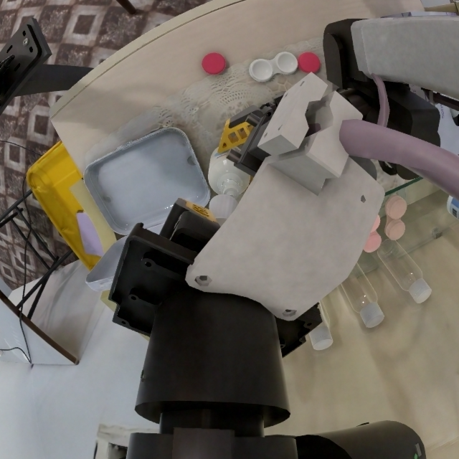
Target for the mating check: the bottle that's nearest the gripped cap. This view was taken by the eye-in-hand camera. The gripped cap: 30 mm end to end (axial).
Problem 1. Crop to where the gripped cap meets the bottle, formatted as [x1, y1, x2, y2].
[180, 150, 280, 250]
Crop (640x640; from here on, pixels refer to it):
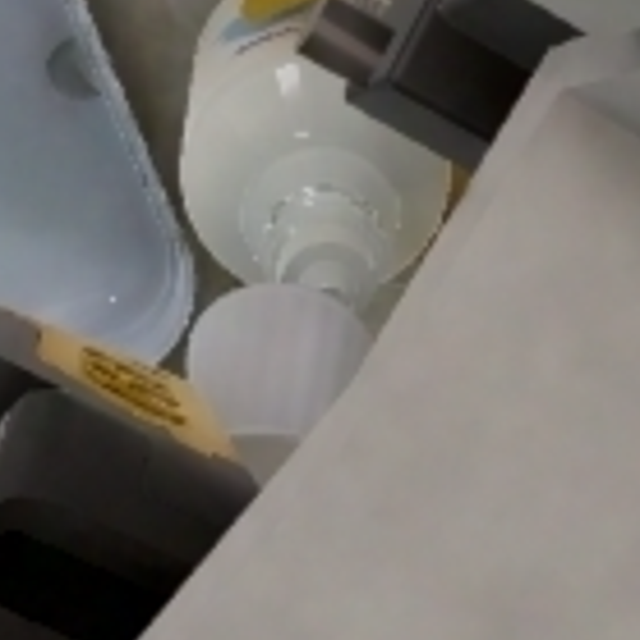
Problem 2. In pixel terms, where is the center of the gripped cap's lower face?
[281, 360]
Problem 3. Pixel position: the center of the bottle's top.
[329, 304]
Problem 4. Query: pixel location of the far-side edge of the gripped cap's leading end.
[287, 436]
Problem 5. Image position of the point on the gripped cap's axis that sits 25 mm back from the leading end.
[265, 474]
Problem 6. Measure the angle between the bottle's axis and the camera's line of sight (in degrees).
24 degrees
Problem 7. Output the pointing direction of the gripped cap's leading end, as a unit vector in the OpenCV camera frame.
[0.06, -0.62, 0.78]
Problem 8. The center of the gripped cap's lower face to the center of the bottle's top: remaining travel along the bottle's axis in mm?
5 mm
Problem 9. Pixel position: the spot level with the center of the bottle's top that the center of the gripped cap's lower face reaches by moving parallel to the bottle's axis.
[281, 343]
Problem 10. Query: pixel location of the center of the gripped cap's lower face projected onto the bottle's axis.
[331, 321]
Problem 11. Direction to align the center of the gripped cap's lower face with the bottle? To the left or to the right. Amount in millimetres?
Right, 7 mm
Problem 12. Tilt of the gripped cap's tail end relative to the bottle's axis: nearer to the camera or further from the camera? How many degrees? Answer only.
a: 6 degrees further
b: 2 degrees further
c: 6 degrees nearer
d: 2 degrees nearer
a
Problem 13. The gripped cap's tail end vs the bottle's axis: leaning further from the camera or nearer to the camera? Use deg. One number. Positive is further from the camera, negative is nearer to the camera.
6
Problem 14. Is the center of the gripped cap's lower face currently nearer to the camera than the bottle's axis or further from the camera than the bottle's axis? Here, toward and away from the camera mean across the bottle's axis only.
Further
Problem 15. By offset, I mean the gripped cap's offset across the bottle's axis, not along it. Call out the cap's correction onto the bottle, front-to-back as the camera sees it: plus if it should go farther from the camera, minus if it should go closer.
-5 mm
